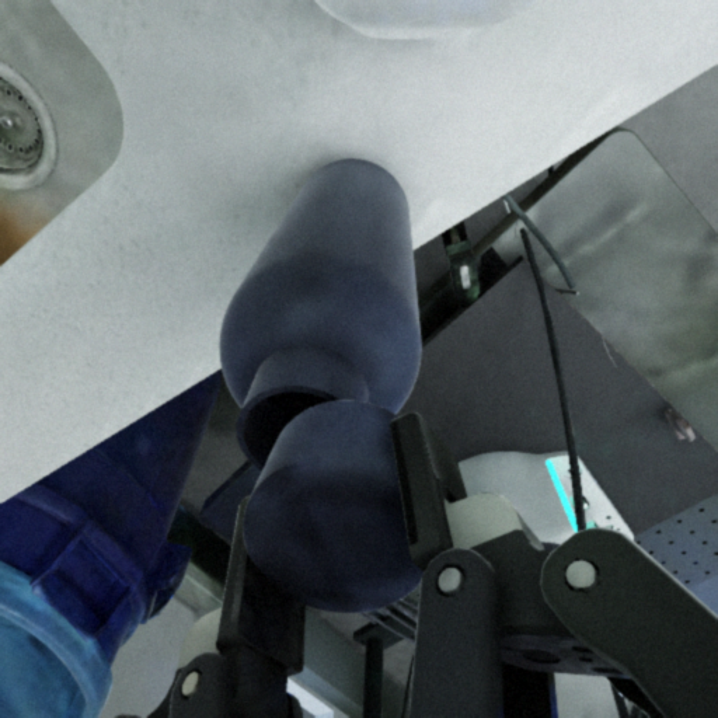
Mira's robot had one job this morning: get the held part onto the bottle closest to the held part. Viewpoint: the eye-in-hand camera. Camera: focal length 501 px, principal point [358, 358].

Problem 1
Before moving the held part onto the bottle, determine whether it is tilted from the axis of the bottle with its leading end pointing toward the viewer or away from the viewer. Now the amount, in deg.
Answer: Away, 9°
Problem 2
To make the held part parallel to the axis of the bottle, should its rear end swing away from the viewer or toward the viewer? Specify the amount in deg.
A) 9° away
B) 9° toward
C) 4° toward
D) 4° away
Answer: A
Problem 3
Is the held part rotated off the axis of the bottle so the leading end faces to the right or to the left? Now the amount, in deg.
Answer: Right, 4°
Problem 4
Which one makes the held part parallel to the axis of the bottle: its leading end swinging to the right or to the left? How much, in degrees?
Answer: Left, 4°
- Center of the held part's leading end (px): [351, 469]
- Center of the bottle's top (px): [300, 438]
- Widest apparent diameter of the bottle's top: 129 px
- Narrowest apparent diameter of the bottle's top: 96 px
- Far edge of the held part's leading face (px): [338, 530]
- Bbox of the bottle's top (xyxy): [236, 385, 364, 484]
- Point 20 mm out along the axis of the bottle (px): [287, 492]
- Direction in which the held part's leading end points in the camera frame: [0.10, -0.38, 0.92]
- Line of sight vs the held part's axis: 35°
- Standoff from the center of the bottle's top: 0.0095 m
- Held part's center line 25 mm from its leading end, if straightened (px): [343, 550]
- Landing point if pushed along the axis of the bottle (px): [353, 445]
